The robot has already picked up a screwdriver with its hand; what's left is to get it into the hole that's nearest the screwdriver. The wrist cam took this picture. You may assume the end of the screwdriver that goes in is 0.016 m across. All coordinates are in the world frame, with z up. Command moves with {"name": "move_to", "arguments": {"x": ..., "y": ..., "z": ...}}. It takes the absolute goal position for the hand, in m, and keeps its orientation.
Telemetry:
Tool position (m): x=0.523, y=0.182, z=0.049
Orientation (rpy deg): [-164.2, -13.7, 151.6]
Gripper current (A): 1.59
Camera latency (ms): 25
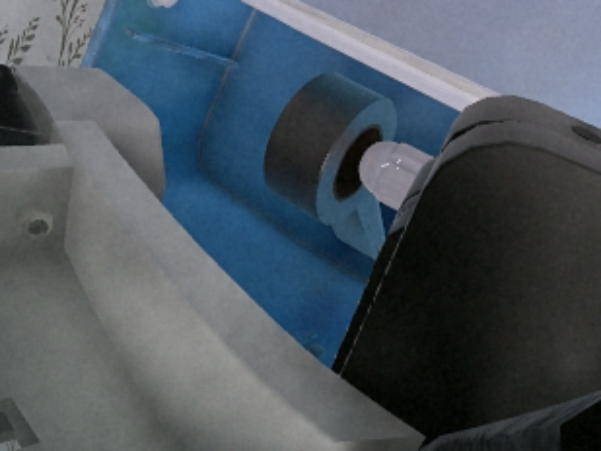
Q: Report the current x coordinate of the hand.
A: 0.523 m
